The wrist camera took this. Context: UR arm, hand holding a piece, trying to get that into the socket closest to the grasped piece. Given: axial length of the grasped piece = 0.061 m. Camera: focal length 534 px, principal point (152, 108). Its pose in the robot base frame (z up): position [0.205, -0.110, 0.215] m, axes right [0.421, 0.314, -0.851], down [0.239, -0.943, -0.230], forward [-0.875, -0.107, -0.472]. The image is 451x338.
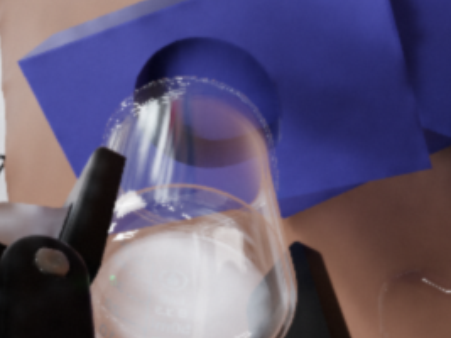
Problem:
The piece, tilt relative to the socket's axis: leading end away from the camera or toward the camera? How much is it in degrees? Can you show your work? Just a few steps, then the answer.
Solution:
If it were straight, the piece would be seen about 32° from end-on
It's seen about 29° from end-on
Its tail end leans 32 - 29 = 3° toward the camera, so its leading end points away from the camera
Answer: 3° away

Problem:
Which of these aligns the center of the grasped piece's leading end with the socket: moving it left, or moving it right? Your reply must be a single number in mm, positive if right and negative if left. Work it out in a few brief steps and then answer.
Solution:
Leading end at (192, 158), socket at (208, 109)
Gap along the axis ≈ 33.5 mm
Pushed straight in, it lands at (207, 109)
Its miss has a component of 0.6 px left
Scale that way ≈ 2.93 px/mm
Offset = 0.6 / 2.93 = 0.2 mm
Answer: +0.2

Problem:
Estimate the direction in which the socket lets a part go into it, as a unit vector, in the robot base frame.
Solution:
[-0.78, 0.37, -0.51]

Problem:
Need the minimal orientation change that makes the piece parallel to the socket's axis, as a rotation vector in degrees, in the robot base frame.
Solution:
[0, -7, -5]

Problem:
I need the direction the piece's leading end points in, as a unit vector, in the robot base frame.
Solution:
[-0.86, 0.30, -0.41]

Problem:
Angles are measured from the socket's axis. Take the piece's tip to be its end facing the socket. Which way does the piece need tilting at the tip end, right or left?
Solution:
Right

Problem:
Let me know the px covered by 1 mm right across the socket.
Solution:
2.9

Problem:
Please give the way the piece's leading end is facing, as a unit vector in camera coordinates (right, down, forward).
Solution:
[0.08, -0.40, 0.91]

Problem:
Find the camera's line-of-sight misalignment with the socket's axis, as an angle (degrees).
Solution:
26

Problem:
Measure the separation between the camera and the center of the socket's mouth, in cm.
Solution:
18.4 cm

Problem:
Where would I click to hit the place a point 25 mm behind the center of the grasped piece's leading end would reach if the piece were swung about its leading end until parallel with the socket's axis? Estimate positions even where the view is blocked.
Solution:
(176, 209)
